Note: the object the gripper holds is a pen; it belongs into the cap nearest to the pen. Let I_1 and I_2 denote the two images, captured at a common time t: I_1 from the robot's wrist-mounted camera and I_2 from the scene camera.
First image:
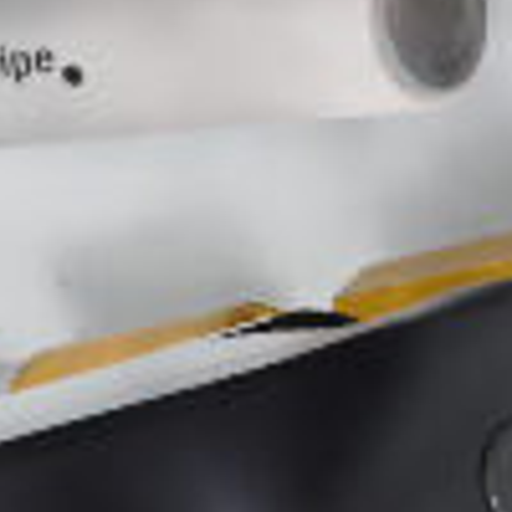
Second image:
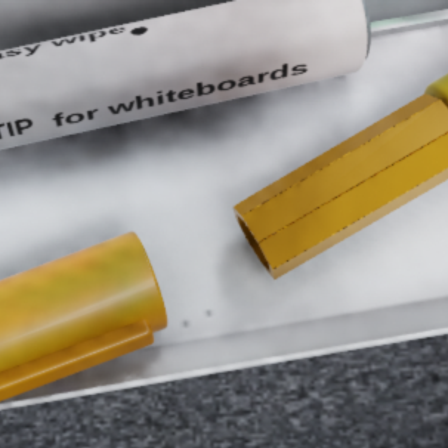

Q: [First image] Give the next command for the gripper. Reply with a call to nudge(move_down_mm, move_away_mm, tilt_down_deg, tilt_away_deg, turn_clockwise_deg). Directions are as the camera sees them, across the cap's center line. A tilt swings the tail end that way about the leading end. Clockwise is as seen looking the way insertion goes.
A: nudge(2.7, -2.0, 0, 13, 0)
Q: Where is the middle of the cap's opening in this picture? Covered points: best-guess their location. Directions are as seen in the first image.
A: (261, 377)
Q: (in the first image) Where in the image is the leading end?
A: (386, 330)
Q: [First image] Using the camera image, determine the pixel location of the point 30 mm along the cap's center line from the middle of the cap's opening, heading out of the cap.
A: (456, 346)
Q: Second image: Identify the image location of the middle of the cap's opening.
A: (150, 279)
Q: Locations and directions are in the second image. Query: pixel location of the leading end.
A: (253, 243)
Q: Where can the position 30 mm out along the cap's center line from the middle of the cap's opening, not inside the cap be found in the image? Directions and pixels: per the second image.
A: (325, 217)
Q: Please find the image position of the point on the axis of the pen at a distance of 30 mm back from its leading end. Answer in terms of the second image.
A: (415, 148)
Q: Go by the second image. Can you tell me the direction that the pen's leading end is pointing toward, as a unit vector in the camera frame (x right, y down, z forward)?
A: [-0.86, 0.50, 0.06]
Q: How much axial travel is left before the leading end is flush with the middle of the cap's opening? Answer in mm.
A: 18 mm
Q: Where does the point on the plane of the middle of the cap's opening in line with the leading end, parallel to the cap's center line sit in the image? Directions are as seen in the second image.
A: (148, 280)
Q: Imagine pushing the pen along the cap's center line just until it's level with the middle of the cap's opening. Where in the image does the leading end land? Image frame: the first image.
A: (272, 350)
